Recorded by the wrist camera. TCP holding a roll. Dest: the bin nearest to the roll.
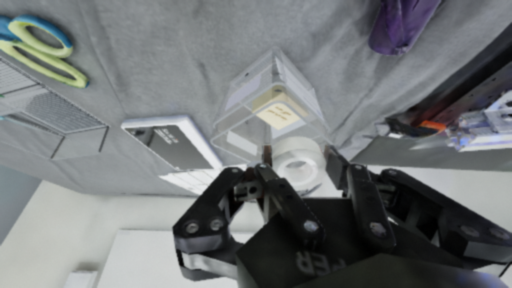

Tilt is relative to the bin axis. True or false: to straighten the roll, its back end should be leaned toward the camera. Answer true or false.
false
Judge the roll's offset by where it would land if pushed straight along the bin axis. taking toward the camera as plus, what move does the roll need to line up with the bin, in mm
-3 mm
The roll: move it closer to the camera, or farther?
Farther
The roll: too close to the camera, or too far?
Too close
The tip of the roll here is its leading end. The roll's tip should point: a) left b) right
b
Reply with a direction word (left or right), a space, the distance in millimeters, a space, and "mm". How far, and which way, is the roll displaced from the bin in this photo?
right 23 mm
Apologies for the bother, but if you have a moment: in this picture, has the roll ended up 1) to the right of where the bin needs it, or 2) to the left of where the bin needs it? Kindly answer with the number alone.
1
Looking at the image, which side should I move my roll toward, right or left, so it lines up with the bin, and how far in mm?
Left, 23 mm
